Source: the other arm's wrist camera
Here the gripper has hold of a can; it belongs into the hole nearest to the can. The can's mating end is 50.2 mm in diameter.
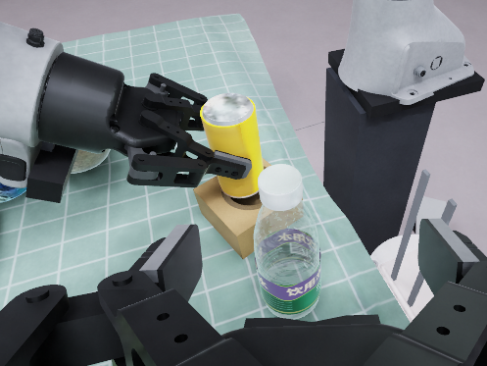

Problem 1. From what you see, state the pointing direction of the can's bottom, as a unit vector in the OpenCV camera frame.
[0.00, 0.68, 0.73]
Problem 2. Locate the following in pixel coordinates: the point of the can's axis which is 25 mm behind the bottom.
(239, 165)
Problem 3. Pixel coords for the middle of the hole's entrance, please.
(251, 186)
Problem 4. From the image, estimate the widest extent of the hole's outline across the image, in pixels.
49
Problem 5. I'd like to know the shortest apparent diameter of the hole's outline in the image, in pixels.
36
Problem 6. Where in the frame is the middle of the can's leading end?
(242, 181)
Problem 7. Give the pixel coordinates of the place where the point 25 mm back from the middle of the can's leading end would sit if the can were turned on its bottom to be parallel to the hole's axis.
(239, 165)
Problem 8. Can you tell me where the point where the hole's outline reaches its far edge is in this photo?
(248, 169)
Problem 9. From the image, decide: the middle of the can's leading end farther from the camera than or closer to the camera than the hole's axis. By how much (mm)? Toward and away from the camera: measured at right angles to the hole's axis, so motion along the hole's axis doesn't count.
7 mm farther
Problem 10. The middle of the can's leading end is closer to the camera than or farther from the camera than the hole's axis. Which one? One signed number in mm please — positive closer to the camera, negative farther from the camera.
-7
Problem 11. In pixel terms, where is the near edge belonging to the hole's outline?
(255, 204)
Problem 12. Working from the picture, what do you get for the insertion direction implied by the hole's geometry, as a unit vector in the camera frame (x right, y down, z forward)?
[0.00, 0.67, 0.74]
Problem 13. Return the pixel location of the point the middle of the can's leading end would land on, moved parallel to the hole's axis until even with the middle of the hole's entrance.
(242, 183)
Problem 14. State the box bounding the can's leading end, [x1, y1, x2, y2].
[219, 165, 265, 198]
